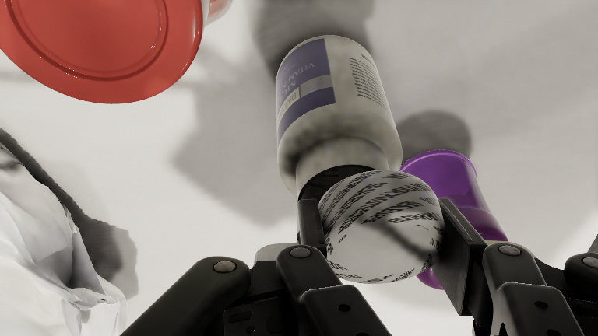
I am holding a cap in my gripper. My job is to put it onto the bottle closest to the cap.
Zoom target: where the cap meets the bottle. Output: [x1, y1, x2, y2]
[240, 46, 530, 336]
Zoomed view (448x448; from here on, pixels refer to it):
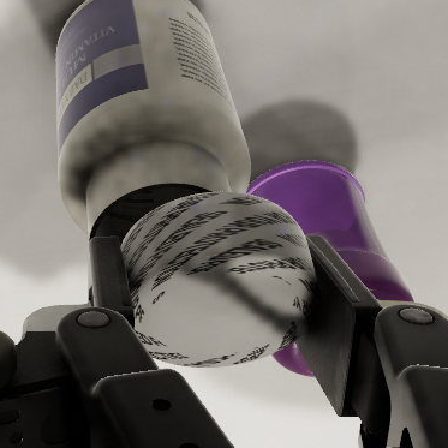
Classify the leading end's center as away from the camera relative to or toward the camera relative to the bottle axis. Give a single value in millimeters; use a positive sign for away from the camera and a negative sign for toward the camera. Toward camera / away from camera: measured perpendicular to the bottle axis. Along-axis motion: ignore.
-0.6
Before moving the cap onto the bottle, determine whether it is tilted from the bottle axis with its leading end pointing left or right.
Right
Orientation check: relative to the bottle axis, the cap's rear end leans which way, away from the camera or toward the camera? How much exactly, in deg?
Away, 6°
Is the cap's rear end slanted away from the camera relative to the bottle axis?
Yes
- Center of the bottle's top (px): [165, 241]
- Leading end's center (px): [209, 252]
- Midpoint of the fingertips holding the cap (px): [202, 273]
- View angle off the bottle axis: 45°
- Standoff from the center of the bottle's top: 6.5 mm
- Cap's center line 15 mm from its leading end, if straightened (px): [221, 306]
